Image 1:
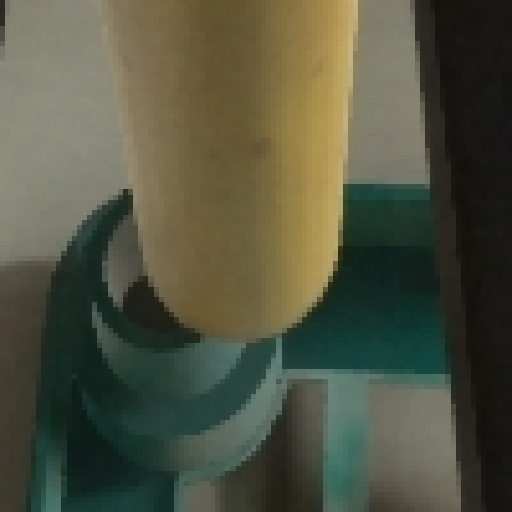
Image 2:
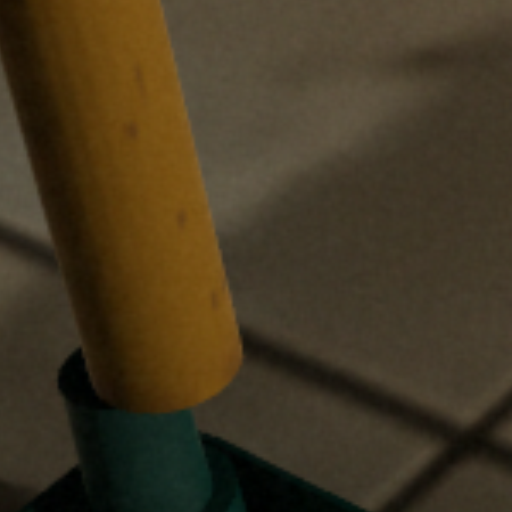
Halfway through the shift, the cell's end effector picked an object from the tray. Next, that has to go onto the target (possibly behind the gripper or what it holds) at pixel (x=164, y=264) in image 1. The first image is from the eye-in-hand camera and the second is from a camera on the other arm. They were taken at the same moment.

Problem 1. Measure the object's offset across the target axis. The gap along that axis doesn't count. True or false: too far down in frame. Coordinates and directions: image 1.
False
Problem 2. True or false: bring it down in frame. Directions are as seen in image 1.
True
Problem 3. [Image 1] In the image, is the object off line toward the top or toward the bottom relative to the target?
Toward the top
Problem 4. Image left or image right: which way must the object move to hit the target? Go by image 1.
Image left
